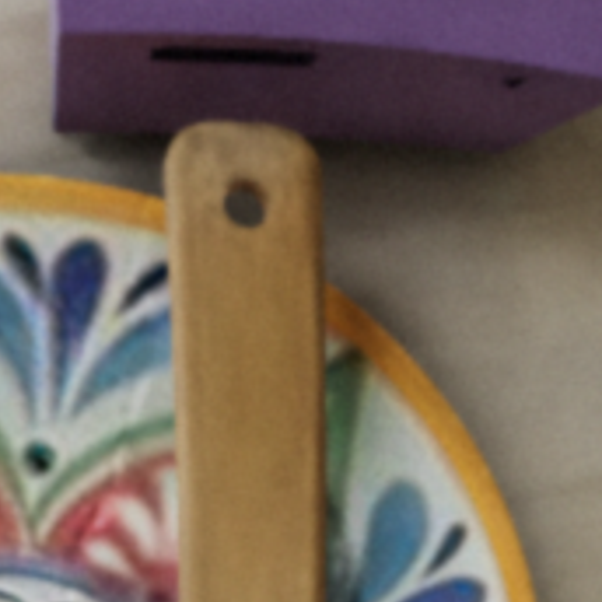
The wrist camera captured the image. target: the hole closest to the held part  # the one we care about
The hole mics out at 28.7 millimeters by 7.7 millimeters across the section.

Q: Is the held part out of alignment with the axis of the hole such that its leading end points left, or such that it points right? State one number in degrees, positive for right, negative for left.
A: +0.6
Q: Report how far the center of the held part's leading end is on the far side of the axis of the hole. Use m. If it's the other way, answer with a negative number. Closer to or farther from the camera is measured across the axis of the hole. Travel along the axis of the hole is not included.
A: +0.0027
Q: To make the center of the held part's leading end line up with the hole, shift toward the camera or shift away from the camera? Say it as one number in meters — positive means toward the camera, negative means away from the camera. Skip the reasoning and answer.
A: +0.0027
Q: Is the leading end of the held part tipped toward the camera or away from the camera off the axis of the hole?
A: away
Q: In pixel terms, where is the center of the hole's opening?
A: (234, 55)
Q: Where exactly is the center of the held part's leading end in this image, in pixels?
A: (240, 128)
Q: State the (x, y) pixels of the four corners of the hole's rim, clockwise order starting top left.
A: (153, 46), (320, 53), (309, 67), (148, 61)
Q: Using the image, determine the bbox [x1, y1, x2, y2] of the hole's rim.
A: [148, 46, 320, 67]
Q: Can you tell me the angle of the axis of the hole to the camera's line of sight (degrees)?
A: 70.2°
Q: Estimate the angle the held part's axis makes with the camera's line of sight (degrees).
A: 66.1°
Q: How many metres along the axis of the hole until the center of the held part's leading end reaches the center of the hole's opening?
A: 0.0130 m
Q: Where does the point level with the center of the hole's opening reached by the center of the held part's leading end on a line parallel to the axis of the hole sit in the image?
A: (237, 60)
